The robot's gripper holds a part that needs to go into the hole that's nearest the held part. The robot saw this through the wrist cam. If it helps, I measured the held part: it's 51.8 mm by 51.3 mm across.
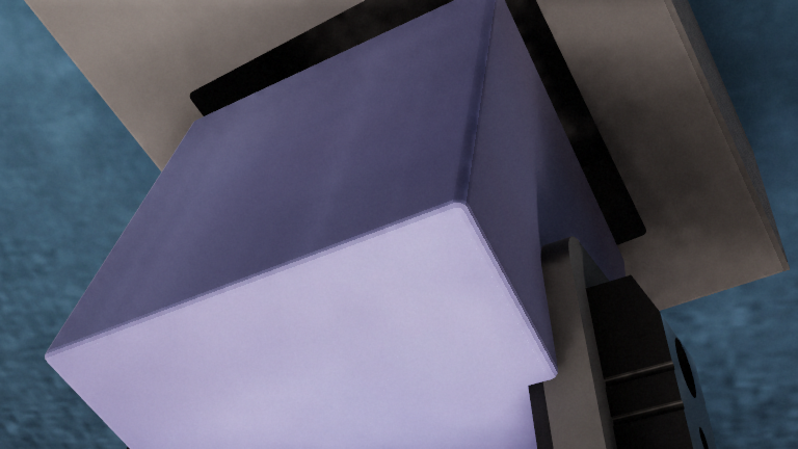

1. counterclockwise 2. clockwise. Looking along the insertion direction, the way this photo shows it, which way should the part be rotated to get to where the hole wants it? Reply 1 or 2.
1
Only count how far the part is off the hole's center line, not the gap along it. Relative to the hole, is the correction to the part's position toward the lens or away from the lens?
Toward the lens
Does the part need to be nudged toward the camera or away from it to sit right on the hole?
Toward it
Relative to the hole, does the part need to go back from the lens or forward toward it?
Forward toward the lens, 3 mm.
